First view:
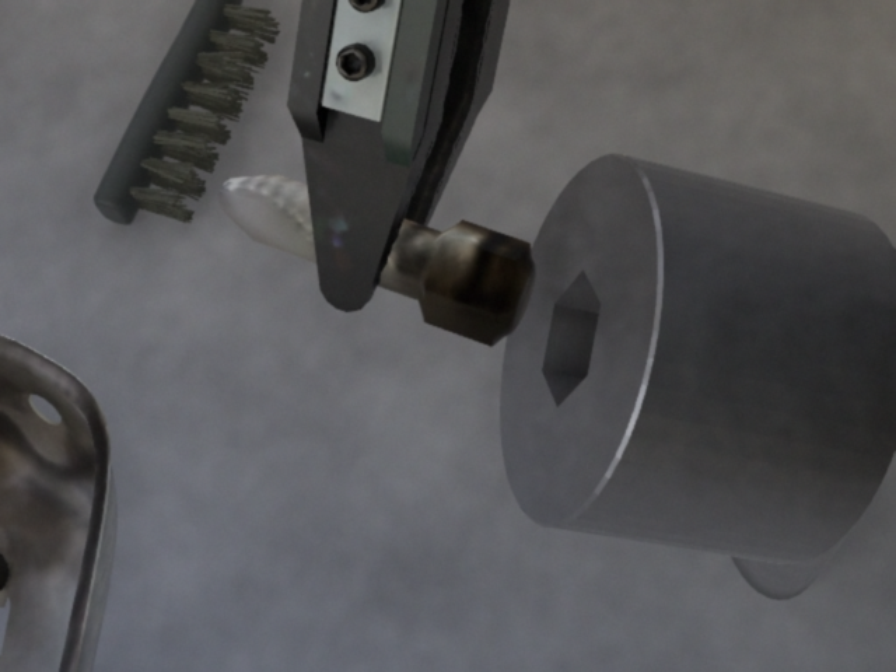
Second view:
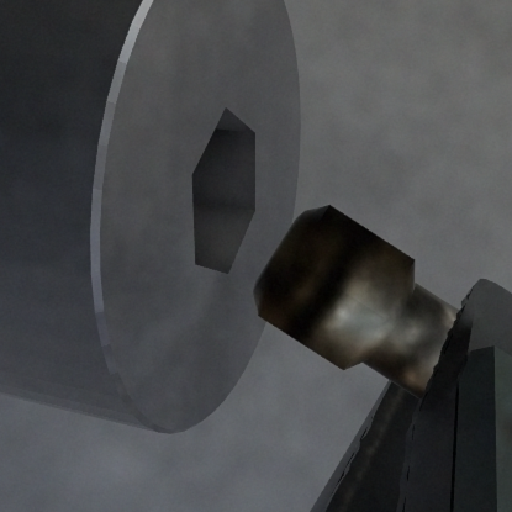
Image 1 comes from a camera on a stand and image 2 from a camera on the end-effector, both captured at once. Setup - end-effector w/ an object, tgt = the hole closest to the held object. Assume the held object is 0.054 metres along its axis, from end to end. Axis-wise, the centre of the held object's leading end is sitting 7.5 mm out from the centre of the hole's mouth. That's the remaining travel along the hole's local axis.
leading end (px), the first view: x=525, y=299
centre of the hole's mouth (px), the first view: x=570, y=338
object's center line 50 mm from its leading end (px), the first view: x=247, y=201
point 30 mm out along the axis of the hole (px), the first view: x=393, y=303
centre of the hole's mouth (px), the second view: x=227, y=194
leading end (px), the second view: x=276, y=249
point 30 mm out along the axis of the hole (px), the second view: x=468, y=226
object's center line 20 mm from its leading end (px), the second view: x=411, y=336
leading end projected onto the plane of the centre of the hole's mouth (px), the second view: x=219, y=240
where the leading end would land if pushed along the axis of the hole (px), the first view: x=567, y=308
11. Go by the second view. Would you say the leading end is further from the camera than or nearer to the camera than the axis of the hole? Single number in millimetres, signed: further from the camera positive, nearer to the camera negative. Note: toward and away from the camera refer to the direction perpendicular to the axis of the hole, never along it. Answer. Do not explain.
-0.3
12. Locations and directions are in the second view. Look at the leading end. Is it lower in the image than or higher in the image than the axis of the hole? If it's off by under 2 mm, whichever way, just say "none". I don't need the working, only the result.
lower
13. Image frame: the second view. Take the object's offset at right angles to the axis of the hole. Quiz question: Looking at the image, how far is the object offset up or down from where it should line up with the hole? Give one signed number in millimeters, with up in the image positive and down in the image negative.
-5.9 mm
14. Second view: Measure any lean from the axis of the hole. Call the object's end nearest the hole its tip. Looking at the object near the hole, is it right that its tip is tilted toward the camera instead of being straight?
Yes
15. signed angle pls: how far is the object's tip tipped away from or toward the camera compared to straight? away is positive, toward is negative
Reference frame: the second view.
-17°
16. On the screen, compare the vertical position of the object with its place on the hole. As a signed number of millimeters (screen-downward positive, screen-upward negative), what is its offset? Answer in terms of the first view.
-4.6 mm
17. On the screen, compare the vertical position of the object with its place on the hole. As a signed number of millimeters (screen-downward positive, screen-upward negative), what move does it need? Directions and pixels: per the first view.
+4.6 mm
